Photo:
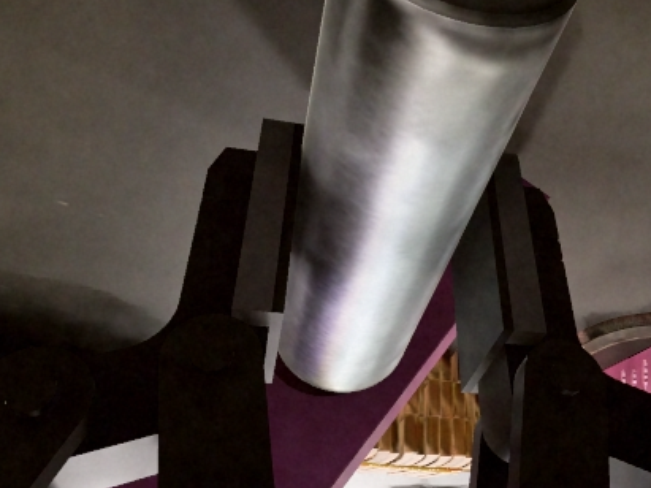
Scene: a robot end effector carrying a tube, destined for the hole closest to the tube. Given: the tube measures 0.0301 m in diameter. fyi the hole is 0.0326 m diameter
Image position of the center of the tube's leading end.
x=341, y=330

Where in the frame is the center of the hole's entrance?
x=327, y=332

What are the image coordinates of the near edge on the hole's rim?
x=314, y=395

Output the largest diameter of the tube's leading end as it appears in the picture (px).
133 px

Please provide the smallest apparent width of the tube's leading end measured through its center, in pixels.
118 px

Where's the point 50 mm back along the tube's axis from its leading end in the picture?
x=383, y=198

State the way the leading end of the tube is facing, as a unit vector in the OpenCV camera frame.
[-0.26, 0.59, 0.76]

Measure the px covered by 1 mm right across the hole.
4.0

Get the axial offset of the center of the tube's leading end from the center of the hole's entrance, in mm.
19.5 mm

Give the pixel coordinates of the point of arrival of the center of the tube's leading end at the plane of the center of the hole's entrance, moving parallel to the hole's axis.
x=335, y=358

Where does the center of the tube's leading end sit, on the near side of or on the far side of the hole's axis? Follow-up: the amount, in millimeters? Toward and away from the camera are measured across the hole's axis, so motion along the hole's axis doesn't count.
Near side, 6.4 mm

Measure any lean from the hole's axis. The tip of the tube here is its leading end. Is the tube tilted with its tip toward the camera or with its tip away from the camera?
It's tilted 7° with its tip toward the camera.

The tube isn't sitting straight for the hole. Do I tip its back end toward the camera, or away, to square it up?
Toward
